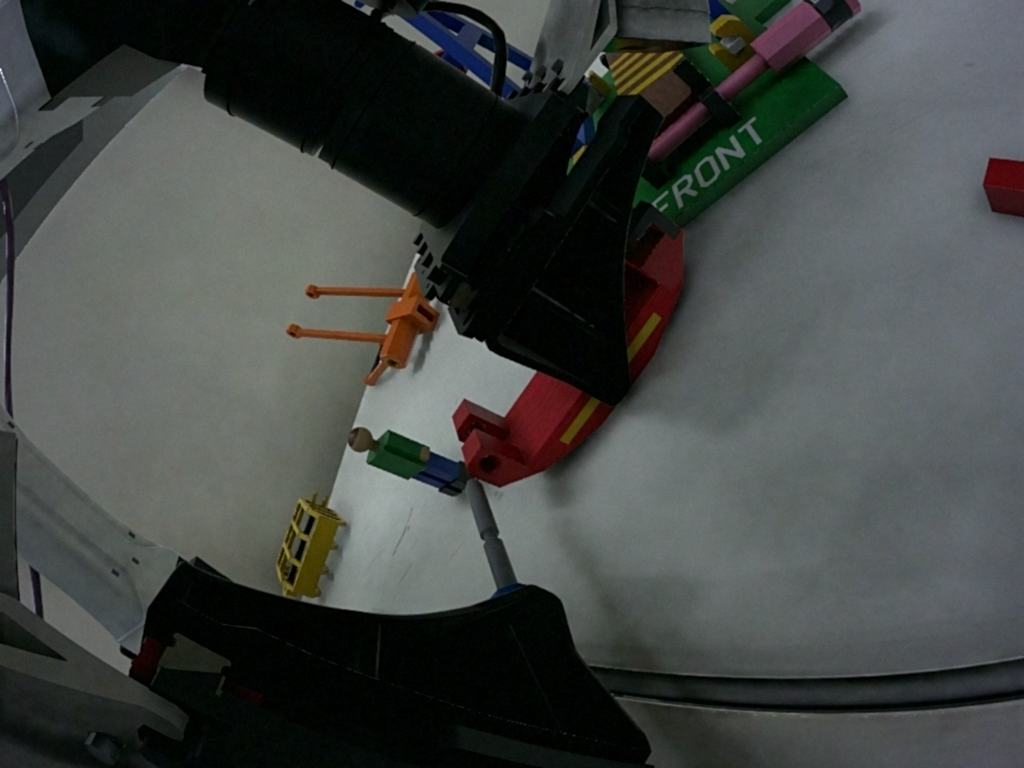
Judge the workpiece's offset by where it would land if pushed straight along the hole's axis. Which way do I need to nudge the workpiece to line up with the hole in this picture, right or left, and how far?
Right, 10 mm

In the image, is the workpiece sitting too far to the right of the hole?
No

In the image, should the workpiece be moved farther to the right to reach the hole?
Yes

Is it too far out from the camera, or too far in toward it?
Too far out from the camera, 6 mm.

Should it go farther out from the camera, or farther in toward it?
Farther in toward the camera, 6 mm.
